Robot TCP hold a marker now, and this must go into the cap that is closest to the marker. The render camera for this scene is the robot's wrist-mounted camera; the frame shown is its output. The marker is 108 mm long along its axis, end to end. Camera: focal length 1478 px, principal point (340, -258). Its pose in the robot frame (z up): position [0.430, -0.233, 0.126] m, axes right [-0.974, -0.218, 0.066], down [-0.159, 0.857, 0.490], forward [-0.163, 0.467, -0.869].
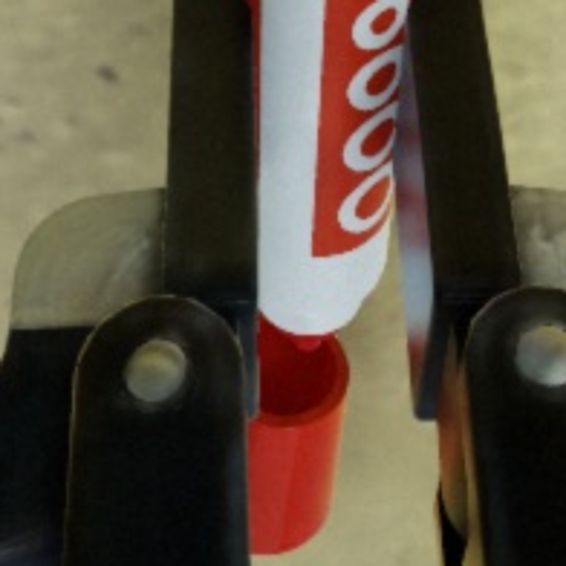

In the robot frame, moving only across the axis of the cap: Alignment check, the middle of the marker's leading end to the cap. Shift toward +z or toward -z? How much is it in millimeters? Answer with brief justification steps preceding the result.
Move to the right ≈ -2.3 mm, along [-0.98, -0.09, 0.18]
Move further from the camera ≈ 2.5 mm, along [-0.18, -0.02, -0.98]
z: -2.3 × 0.18 + 2.5 × -0.98 = -2.9 mm
Answer: -z, 2.9 mm
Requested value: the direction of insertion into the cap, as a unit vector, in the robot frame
[-0.09, 1.00, 0.00]
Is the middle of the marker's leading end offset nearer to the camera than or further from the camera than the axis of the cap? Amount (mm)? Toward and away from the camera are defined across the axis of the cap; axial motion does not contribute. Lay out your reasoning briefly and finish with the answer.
Leading end at (306, 338), cap at (281, 366)
Gap along the axis ≈ 8.6 mm
Pushed straight in, it lands at (297, 387)
Its miss has a component of 18.3 px nearer to the camera
Scale that way ≈ 7.26 px/mm
Offset = 18.3 / 7.26 = 2.5 mm
Answer: nearer, 2.5 mm
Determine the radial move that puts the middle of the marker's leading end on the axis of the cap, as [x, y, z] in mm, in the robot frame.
[1.8, 0.2, -2.9]
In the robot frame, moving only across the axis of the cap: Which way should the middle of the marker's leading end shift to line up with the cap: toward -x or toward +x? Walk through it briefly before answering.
Move to the right ≈ -2.3 mm, along [-0.98, -0.09, 0.18]
Move further from the camera ≈ 2.5 mm, along [-0.18, -0.02, -0.98]
x: -2.3 × -0.98 + 2.5 × -0.18 = 1.8 mm
Answer: +x
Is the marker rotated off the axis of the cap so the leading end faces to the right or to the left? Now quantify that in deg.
right, 4°
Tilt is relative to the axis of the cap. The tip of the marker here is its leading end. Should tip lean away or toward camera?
toward
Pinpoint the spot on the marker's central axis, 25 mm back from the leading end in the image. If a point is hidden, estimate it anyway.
(313, 198)
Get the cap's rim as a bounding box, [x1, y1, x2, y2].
[226, 320, 337, 415]
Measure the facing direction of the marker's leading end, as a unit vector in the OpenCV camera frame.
[-0.05, 0.82, 0.57]
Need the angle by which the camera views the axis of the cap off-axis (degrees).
38°
